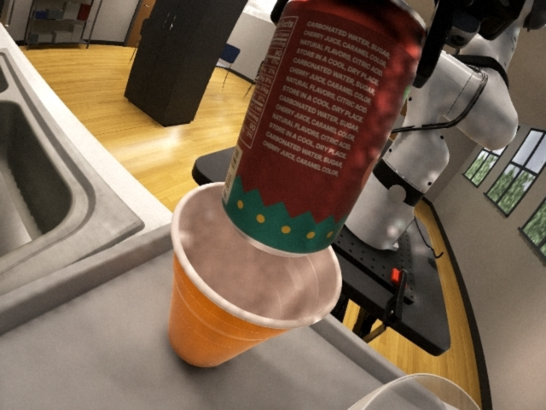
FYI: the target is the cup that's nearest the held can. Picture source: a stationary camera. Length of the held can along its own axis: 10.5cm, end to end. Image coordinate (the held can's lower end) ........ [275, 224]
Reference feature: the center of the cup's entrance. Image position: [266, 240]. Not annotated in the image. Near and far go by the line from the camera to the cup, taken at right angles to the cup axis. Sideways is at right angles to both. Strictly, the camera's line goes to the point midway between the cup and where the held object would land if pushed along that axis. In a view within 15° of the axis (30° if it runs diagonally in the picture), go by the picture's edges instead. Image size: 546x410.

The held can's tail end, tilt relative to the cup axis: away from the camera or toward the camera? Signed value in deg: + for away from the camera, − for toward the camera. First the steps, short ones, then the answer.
If it were straight, the held can would be seen about 56° from end-on
It's seen about 59° from end-on
Its tail end leans 59 - 56 = 3° away from the camera, so its leading end points toward the camera
Answer: 3
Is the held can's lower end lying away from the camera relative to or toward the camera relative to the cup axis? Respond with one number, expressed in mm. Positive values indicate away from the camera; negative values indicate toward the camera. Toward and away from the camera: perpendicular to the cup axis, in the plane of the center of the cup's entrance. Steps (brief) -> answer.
Leading end at [275, 224], cup at [266, 240]
Gap along the axis ≈ 7.3 mm
Pushed straight in, it lands at [268, 235]
Its miss has a component of 5.5 px away from the camera
Scale that way ≈ 1.22 px/mm
Offset = 5.5 / 1.22 = 4.5 mm
Answer: 4.5
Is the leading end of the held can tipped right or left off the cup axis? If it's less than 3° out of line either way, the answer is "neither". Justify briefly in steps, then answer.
Leading end at [275, 224]
50 mm back along its center line: [315, 127]
If it were straight, that would be at [331, 137]
The difference has a component of 19.2 px left
At about 2.46 px/mm, that's 19.2 / 2.46 = 7.8 mm
Its tail end leans asin(7.8 / 50) = 9° that way, so its leading end points right
Answer: right
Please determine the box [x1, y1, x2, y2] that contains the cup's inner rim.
[178, 184, 337, 318]
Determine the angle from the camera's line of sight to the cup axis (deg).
52°
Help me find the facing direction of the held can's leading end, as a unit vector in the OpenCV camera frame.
[-0.33, 0.83, 0.46]
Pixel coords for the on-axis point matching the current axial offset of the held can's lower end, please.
[272, 229]
